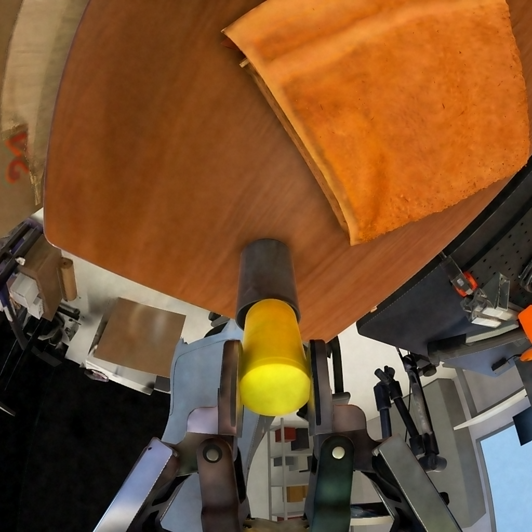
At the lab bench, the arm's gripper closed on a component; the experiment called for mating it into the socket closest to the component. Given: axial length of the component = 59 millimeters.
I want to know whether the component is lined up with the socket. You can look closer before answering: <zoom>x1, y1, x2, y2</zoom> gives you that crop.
<zoom>110, 200, 410, 500</zoom>
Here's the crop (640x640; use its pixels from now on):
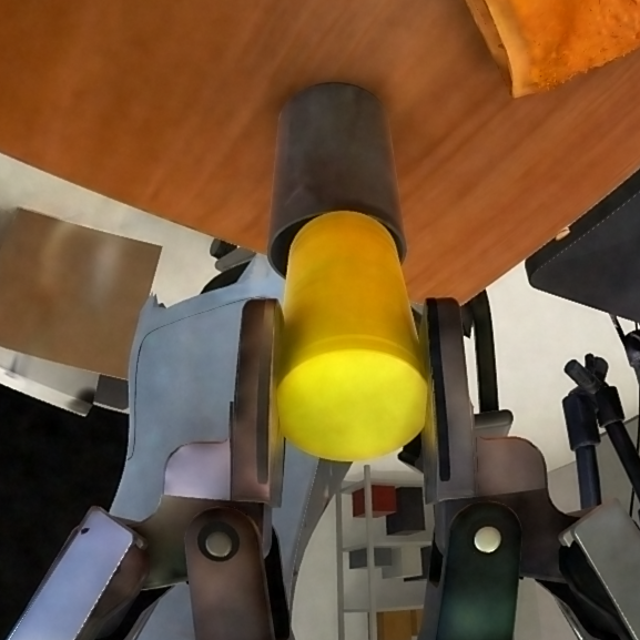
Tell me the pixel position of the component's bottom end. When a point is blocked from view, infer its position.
(343, 259)
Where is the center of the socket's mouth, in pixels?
(336, 255)
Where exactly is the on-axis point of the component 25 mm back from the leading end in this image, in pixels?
(346, 310)
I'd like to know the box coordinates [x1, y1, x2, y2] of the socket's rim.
[270, 213, 402, 290]
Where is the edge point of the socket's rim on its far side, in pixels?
(338, 290)
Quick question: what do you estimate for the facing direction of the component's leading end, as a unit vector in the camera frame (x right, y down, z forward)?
[-0.01, -0.29, 0.96]
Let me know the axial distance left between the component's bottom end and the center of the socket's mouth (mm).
14.3
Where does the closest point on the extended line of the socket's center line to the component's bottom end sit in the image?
(337, 294)
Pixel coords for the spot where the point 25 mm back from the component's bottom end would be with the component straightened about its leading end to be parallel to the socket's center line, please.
(345, 341)
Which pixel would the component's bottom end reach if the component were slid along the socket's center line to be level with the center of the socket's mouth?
(341, 219)
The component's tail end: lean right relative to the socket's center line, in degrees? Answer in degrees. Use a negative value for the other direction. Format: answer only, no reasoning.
+1
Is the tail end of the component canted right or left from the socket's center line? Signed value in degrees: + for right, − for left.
+1
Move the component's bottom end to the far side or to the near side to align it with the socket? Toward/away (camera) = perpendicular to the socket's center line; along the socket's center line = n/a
far side
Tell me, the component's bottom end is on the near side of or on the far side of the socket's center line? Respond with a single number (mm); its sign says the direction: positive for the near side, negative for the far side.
+18.1
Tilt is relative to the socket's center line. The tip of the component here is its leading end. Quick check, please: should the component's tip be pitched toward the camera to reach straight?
Yes
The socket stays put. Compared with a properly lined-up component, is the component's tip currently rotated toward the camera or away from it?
The tip is rotated 26° away from the camera.
